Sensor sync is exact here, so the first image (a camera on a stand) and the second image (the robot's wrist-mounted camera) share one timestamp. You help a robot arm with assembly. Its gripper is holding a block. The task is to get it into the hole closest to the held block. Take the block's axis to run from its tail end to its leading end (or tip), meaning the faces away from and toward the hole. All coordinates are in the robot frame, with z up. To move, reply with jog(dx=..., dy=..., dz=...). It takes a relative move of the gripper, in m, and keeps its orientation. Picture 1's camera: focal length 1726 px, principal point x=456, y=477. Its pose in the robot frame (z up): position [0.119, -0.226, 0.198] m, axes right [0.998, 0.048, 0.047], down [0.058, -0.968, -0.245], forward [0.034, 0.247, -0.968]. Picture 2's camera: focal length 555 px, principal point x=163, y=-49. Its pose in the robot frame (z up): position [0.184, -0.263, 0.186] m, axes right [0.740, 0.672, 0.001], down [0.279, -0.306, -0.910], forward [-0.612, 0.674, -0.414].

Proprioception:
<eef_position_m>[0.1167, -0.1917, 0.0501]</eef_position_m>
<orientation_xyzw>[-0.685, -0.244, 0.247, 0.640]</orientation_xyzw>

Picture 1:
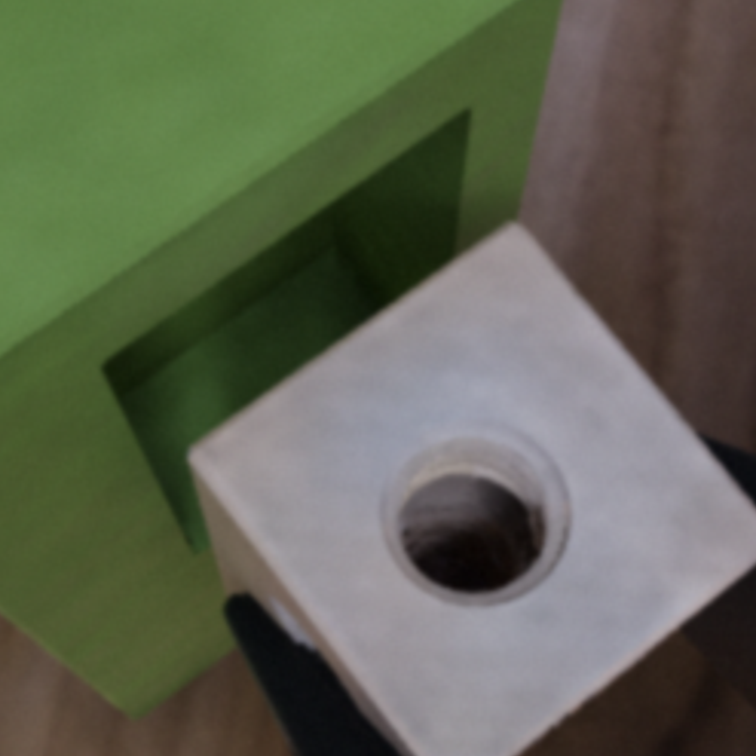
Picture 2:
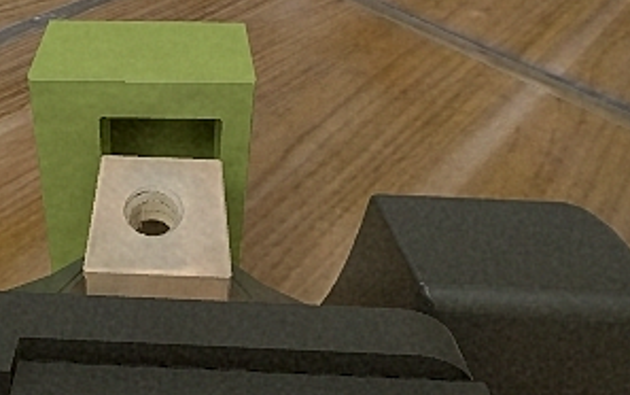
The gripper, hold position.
jog(dx=0.0000, dy=0.0000, dz=0.0000)
